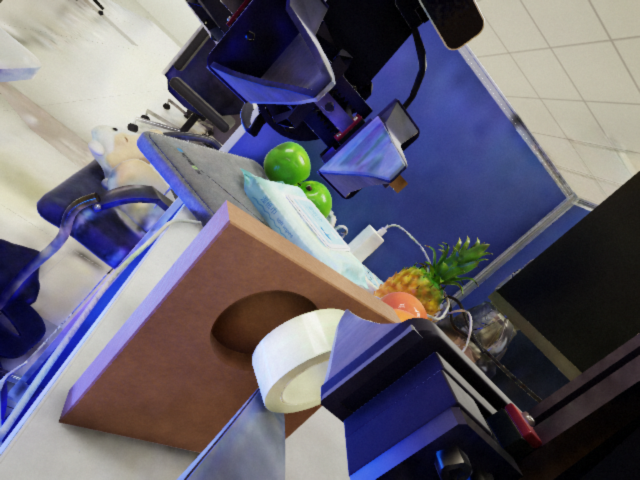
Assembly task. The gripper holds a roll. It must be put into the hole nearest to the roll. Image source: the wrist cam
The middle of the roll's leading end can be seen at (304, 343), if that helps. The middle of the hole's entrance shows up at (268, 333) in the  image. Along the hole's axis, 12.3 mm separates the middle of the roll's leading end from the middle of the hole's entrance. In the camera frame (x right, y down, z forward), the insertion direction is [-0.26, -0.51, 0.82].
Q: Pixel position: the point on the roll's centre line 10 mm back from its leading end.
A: (314, 363)
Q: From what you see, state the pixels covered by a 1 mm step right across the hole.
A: 2.3
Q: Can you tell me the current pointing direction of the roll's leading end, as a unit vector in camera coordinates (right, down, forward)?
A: [-0.39, -0.66, 0.64]
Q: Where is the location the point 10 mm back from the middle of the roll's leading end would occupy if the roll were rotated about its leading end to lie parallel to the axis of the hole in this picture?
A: (310, 361)
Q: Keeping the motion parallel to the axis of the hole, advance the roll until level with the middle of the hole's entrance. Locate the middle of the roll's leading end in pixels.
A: (298, 322)
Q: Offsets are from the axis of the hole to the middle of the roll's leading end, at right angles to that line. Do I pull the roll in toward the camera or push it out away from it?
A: Push it out away from the camera, 0.9 mm.
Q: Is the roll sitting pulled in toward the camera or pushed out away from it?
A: Pulled in toward the camera, 0.9 mm.
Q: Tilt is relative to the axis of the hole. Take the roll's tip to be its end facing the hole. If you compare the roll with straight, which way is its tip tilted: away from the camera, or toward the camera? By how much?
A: Toward the camera, 13.5 degrees
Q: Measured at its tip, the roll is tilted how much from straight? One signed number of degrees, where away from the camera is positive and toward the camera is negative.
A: -13.5°
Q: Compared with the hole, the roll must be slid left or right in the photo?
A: Left
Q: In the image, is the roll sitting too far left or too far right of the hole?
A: Right
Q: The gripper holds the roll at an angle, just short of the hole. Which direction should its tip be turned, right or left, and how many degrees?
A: Right, 6.6 degrees
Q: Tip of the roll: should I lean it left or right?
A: Right.
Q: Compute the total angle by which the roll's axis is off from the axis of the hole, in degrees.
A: 15.0
